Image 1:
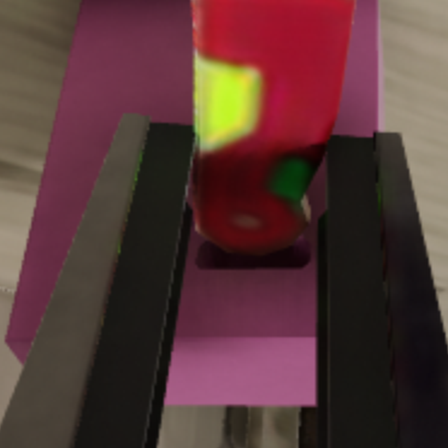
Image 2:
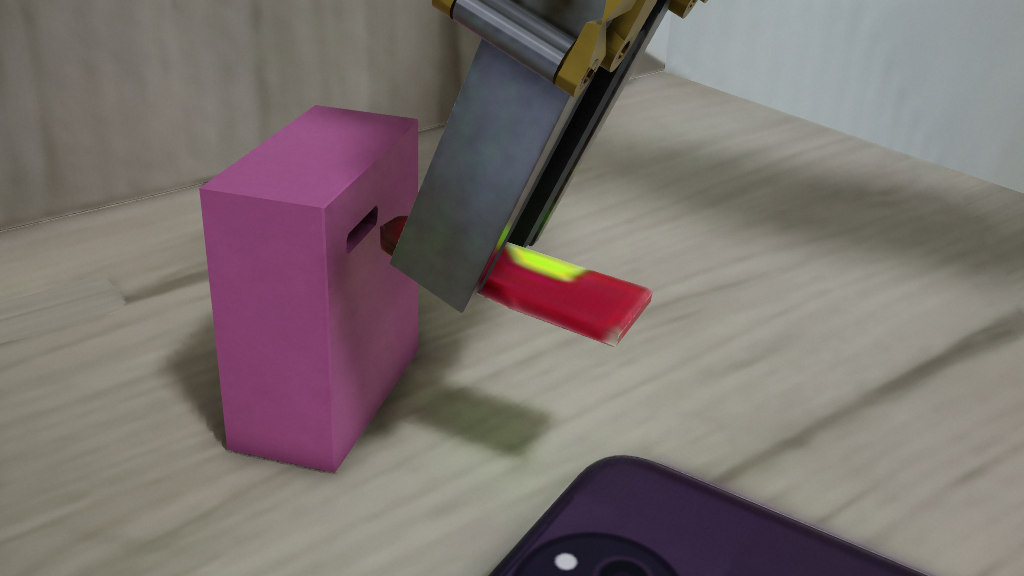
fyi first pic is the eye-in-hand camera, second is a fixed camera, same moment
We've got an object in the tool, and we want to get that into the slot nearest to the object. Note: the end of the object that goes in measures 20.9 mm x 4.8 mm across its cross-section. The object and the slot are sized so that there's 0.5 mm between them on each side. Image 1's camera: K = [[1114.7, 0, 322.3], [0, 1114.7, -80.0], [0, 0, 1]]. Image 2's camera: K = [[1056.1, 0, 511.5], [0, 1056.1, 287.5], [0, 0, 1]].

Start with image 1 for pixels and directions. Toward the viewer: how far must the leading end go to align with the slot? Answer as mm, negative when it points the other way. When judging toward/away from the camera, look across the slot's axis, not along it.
-1.6

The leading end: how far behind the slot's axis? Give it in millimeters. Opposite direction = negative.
-1.6

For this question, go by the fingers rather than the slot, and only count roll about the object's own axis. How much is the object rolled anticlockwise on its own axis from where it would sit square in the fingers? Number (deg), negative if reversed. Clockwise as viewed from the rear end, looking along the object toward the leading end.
2

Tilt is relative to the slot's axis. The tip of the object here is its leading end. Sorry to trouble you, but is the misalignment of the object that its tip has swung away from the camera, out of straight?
No

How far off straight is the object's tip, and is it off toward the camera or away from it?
2°, toward the camera

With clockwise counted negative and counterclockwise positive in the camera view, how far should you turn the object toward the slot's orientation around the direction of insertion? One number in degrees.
-2°

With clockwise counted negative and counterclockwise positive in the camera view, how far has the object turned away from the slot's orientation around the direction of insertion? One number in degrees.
+2°

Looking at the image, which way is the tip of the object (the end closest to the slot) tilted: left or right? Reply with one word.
left

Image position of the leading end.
(248, 246)

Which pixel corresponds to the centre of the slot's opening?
(253, 254)

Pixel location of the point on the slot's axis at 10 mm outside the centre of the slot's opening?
(246, 229)

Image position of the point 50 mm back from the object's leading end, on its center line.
(264, 68)

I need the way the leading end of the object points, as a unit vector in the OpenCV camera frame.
[-0.09, 0.74, 0.67]

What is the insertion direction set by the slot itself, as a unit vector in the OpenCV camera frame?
[0.08, 0.67, 0.74]

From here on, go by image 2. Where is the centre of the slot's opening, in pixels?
(362, 229)

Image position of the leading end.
(384, 227)

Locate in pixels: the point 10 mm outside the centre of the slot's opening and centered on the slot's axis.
(397, 234)

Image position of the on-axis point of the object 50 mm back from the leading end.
(556, 288)

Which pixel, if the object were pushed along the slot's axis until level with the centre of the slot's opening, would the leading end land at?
(362, 223)

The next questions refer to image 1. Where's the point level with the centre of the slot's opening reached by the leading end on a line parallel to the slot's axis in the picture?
(253, 262)

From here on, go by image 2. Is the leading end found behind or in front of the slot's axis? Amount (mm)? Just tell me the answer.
in front, 0.8 mm

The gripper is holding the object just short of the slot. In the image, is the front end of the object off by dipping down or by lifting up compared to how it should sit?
up

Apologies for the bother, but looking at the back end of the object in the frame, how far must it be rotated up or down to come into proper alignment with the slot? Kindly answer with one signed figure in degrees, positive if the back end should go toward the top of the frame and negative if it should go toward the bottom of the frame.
+9°
